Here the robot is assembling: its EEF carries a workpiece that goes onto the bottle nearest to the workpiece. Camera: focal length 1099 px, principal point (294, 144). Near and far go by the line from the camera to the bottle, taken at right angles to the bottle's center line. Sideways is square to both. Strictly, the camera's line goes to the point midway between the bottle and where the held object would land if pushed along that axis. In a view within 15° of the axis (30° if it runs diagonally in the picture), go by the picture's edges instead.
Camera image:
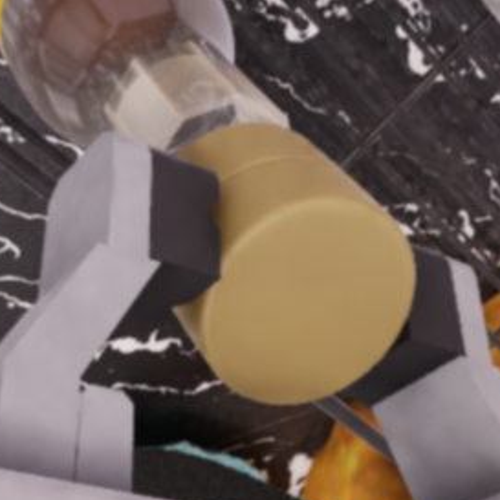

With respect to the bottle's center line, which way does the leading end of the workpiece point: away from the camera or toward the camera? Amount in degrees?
3 deg away

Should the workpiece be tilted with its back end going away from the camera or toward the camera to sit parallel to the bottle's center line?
Away

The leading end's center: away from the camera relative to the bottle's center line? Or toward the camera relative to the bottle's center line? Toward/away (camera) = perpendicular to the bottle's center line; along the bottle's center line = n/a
Away

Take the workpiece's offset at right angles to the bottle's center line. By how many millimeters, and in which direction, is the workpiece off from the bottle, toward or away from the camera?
3.6 mm away from the camera
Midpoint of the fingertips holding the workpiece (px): (272, 215)
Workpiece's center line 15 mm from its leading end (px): (279, 265)
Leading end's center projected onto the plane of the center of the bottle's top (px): (222, 195)
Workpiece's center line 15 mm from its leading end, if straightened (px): (279, 270)
